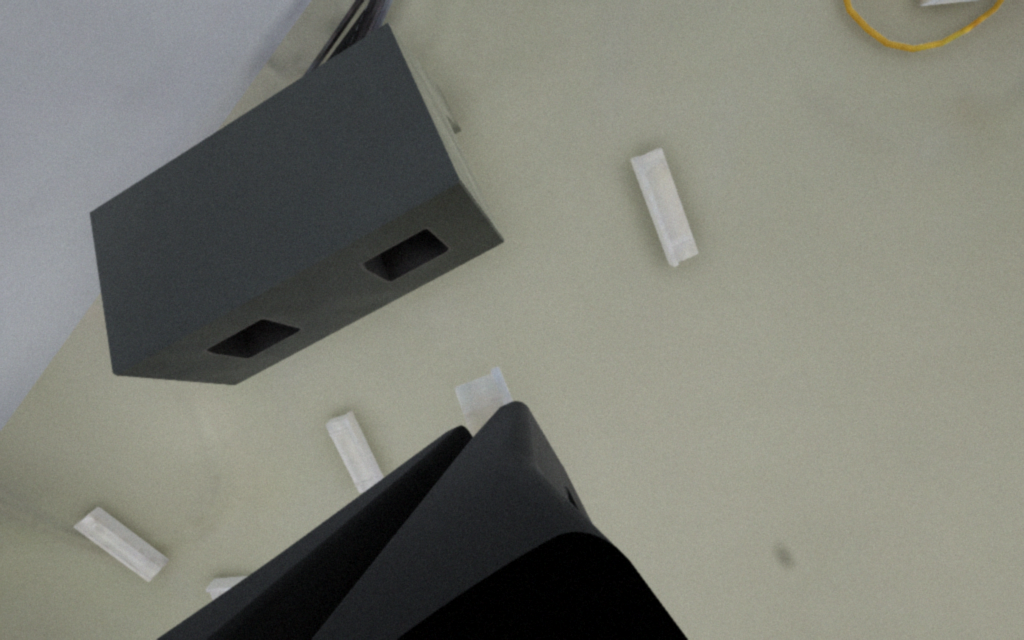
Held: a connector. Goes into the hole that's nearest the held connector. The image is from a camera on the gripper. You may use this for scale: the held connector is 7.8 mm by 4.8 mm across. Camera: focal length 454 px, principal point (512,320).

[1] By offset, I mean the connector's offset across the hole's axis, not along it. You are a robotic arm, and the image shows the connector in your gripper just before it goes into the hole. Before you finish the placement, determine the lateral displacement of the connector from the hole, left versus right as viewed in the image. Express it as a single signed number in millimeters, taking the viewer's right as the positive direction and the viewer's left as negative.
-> +3.3 mm
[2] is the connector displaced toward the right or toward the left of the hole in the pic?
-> toward the right
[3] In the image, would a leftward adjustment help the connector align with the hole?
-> Yes
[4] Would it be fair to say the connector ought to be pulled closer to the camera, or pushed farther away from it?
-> pulled
